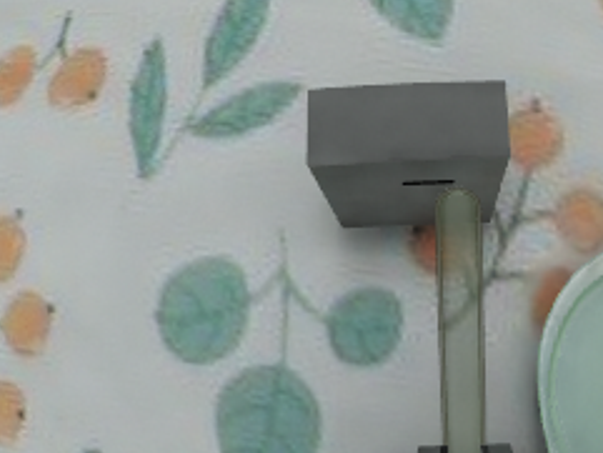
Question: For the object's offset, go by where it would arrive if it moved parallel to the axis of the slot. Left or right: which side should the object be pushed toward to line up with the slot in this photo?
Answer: left

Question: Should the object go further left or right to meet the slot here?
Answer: left

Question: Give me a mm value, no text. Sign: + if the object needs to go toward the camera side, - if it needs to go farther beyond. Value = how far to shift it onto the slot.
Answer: 4.5

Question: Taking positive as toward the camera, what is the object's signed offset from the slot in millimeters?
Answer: -4.5 mm

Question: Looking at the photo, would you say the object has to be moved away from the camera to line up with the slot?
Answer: No
